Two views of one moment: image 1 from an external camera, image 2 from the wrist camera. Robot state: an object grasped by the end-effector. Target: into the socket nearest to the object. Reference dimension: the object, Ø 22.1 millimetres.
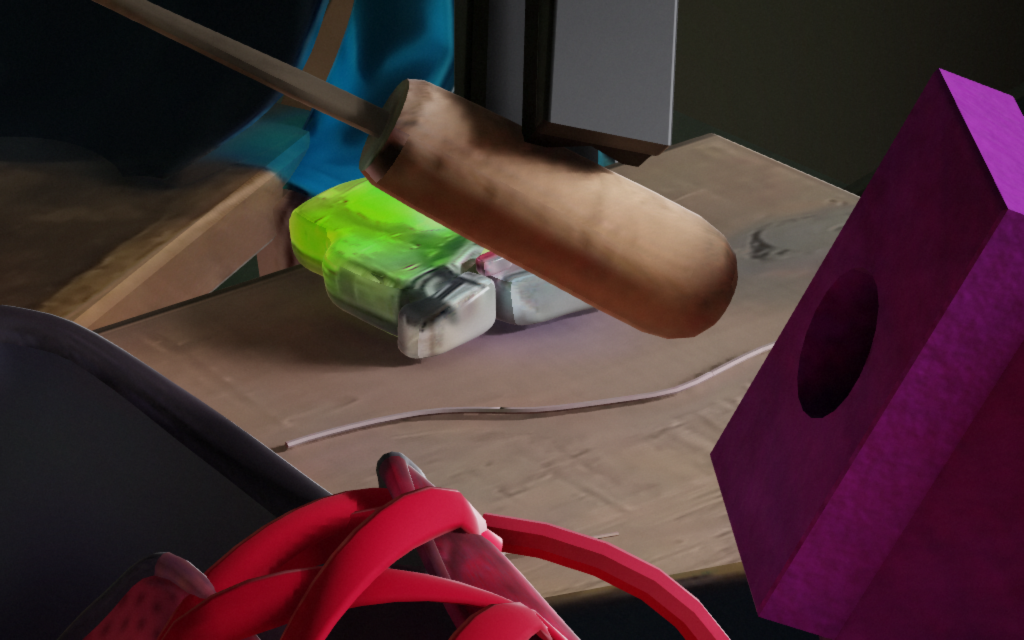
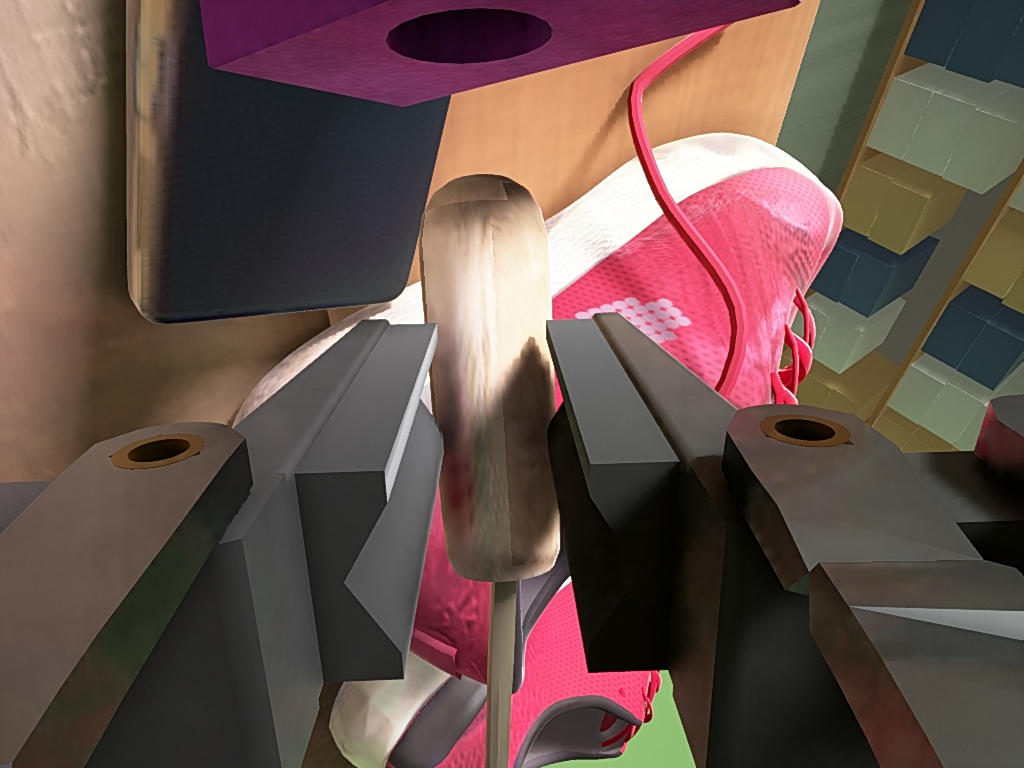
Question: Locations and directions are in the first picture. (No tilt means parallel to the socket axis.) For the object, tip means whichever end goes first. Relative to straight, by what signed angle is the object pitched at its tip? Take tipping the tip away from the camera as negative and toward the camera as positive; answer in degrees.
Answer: +4°

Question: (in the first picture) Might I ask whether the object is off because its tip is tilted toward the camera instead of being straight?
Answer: Yes

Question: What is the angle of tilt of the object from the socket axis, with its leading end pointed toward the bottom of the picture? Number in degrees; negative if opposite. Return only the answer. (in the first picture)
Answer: 8

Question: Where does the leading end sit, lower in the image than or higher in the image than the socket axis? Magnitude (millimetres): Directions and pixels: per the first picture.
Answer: 0 mm

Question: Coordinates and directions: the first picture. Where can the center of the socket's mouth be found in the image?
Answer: [837, 342]

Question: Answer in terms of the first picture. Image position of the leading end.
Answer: [723, 301]

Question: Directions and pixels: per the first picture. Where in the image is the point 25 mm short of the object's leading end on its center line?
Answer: [600, 237]

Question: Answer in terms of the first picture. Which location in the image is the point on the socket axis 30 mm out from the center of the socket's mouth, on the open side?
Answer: [686, 290]

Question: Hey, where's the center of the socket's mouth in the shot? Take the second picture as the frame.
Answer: [469, 39]

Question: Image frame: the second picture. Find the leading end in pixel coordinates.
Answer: [479, 179]

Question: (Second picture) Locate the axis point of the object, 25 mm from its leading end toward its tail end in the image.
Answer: [488, 324]

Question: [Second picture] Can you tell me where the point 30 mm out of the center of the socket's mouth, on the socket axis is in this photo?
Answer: [482, 222]

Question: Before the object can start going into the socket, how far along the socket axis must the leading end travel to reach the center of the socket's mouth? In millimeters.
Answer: 23 mm

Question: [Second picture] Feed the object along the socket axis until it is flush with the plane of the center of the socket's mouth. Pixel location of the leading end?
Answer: [469, 38]

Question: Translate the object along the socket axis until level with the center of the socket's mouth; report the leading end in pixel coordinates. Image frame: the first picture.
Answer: [837, 340]
